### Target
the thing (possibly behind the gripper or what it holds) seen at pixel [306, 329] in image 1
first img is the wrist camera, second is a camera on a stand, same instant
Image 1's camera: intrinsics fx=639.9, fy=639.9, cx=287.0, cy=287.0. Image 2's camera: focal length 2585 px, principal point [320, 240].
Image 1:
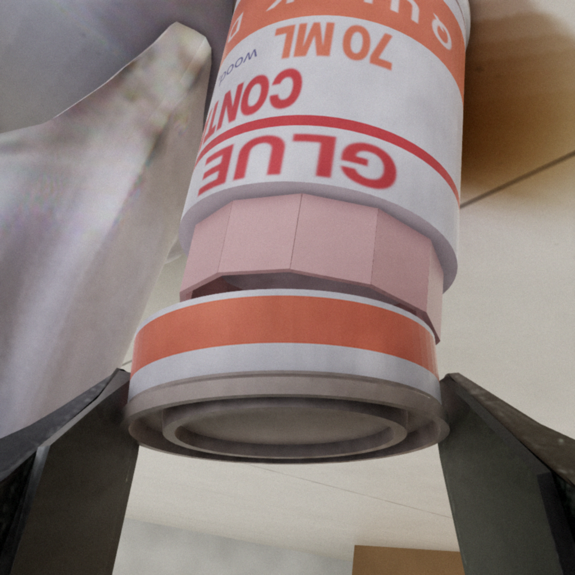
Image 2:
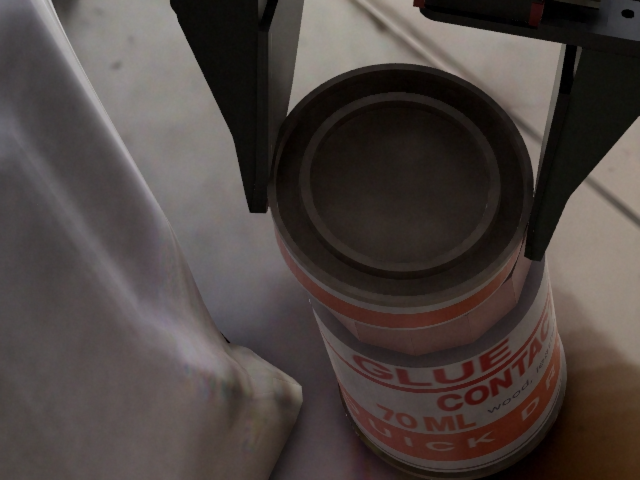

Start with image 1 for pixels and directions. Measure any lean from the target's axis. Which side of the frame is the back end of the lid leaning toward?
Right

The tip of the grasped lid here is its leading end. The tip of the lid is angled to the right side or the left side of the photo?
It is angled to the left side.

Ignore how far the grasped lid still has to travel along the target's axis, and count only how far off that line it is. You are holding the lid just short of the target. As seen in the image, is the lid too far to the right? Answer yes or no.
No
